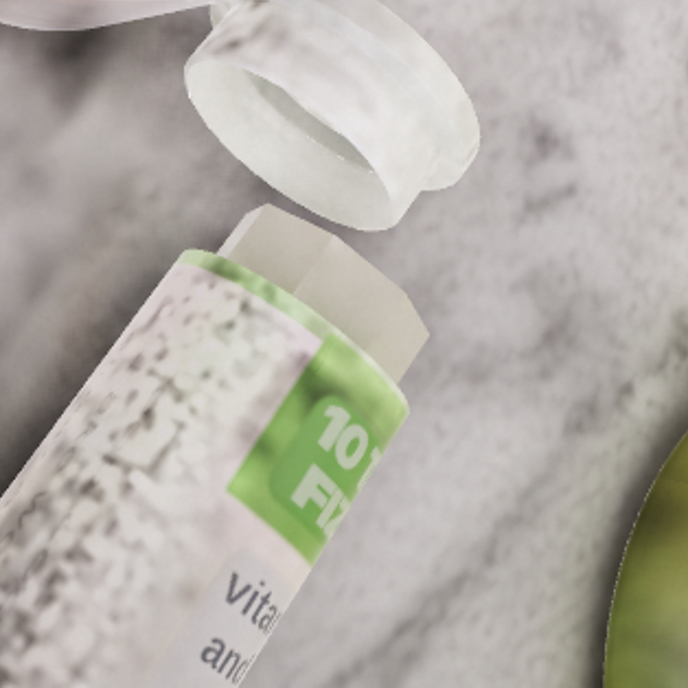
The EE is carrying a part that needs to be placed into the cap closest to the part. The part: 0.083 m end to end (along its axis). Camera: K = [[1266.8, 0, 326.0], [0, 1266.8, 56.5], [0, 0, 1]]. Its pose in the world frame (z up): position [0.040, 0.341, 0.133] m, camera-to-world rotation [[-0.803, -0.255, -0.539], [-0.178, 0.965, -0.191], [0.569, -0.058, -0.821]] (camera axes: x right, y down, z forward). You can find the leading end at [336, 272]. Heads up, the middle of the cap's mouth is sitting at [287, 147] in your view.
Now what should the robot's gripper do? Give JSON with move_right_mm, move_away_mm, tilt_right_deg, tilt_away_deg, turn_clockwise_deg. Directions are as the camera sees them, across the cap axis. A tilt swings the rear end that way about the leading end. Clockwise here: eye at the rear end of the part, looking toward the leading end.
{"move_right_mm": -12.2, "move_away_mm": -4.2, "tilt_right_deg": -1, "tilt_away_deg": -1, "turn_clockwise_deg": 0}
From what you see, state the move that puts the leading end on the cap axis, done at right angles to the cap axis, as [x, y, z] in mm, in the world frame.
[11.1, -6.3, -2.1]
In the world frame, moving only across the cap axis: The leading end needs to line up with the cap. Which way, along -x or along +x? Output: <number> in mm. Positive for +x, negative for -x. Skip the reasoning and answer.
+11
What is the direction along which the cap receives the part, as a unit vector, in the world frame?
[-0.49, -0.87, 0.03]
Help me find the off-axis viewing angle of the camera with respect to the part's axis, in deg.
75 deg
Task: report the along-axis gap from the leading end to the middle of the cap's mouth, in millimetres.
7 mm
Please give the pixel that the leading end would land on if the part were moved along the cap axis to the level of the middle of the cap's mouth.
[369, 225]
